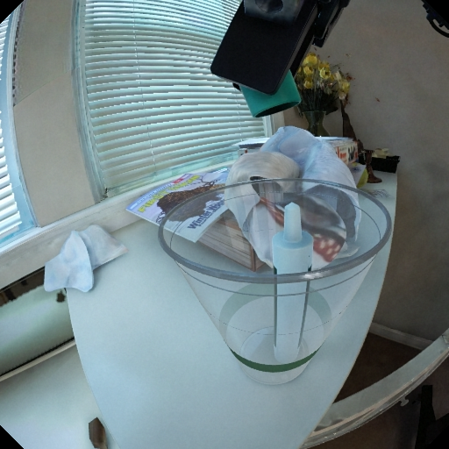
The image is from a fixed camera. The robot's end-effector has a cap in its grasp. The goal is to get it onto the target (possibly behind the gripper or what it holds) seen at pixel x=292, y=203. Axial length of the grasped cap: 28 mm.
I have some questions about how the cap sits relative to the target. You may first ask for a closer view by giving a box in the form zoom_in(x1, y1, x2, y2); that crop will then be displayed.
zoom_in(190, 70, 400, 280)
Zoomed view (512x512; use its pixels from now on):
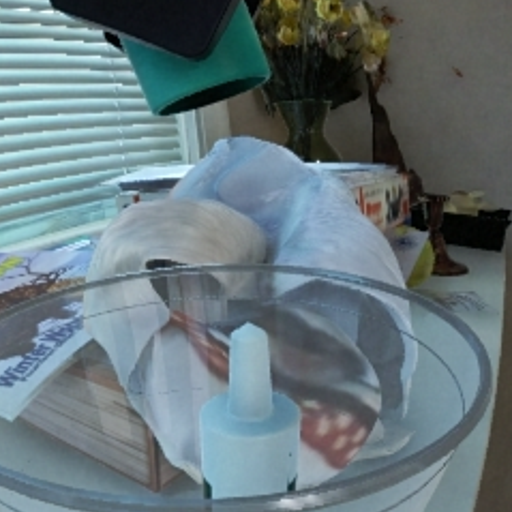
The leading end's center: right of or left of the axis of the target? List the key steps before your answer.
Leading end at (212, 98), target at (248, 326)
Gap along the axis ≈ 35.9 mm
Pushed straight on, it lands at (232, 333)
Its miss has a component of 16.6 px left
Scale that way ≈ 6.19 px/mm
Offset = 16.6 / 6.19 = 2.7 mm
Answer: Left
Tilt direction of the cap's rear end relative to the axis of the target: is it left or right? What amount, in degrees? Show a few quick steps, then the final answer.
Leading end at (212, 98)
10 mm back along its center line: (188, 37)
If it were straight, that would be at (202, 32)
The difference has a component of 15.3 px left
At about 6.96 px/mm, that's 15.3 / 6.96 = 2.2 mm
Its rear end leans asin(2.2 / 10) = 13° that way, so its leading end points right
Answer: 13° left
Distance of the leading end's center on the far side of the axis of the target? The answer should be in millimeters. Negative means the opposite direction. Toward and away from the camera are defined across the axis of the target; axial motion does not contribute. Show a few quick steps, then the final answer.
Leading end at (212, 98), target at (248, 326)
Gap along the axis ≈ 35.9 mm
Pushed straight on, it lands at (232, 333)
Its miss has a component of 6.6 px towards the camera
Scale that way ≈ 2.14 px/mm
Offset = 6.6 / 2.14 = 3.1 mm
Answer: -3.1
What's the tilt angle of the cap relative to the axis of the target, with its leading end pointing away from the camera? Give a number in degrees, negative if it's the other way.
-5
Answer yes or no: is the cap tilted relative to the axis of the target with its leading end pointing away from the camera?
No
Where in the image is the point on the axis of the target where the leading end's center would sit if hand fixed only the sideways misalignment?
(231, 98)
